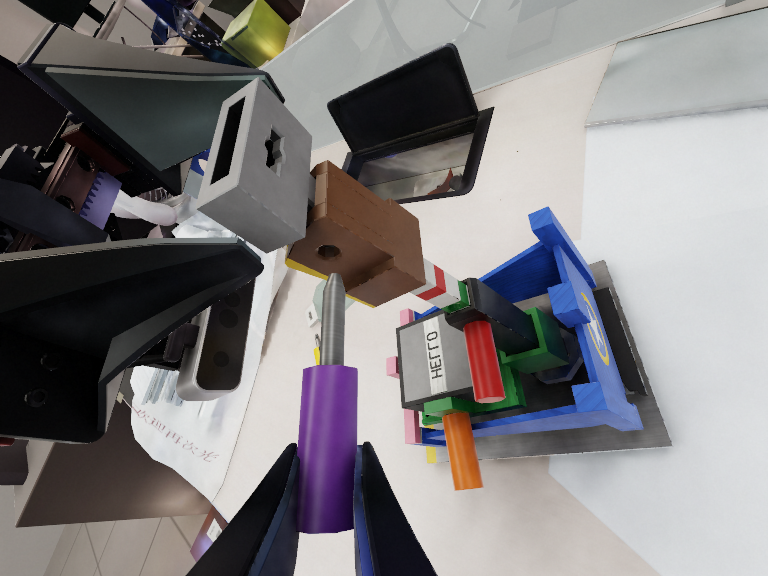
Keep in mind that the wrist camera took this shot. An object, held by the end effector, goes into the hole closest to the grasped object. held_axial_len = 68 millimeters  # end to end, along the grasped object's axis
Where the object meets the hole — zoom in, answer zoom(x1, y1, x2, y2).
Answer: zoom(230, 190, 390, 350)
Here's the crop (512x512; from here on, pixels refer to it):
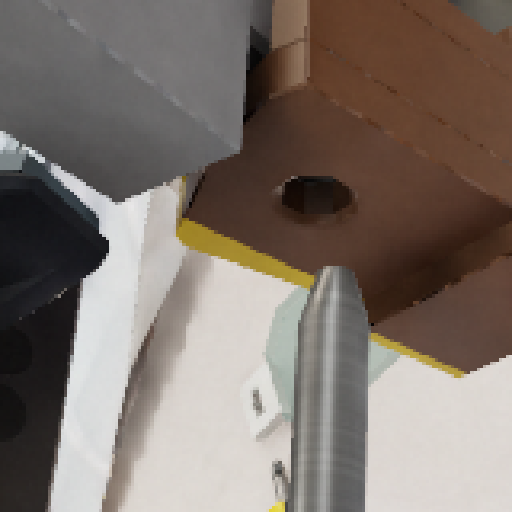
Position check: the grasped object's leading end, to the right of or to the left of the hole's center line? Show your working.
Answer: Leading end at [335, 271], hole at [315, 201]
Gap along the axis ≈ 11.2 mm
Pushed straight in, it lands at [337, 179]
Its miss has a component of 21.7 px right
Scale that way ≈ 9.63 px/mm
Offset = 21.7 / 9.63 = 2.3 mm
So: right
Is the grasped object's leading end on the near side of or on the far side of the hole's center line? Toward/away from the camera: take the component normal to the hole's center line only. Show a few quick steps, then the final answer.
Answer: Leading end at [335, 271], hole at [315, 201]
Gap along the axis ≈ 11.2 mm
Pushed straight in, it lands at [337, 179]
Its miss has a component of 22.8 px to the near side
Scale that way ≈ 5.51 px/mm
Offset = 22.8 / 5.51 = 4.1 mm
So: near side
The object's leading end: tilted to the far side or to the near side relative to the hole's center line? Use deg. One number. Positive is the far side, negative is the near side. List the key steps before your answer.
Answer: Leading end at [335, 271]
20 mm back along its center line: [328, 467]
If it were straight, that would be at [332, 460]
The difference has a component of 8.2 px to the far side
At about 4.14 px/mm, that's 8.2 / 4.14 = 2.0 mm
Its back end leans asin(2.0 / 20) = 6° that way, so its leading end points to the near side
So: -6
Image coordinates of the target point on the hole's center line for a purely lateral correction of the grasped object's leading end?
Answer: [312, 292]
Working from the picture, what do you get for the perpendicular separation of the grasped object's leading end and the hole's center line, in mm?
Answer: 4.7
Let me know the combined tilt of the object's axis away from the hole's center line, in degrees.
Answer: 6
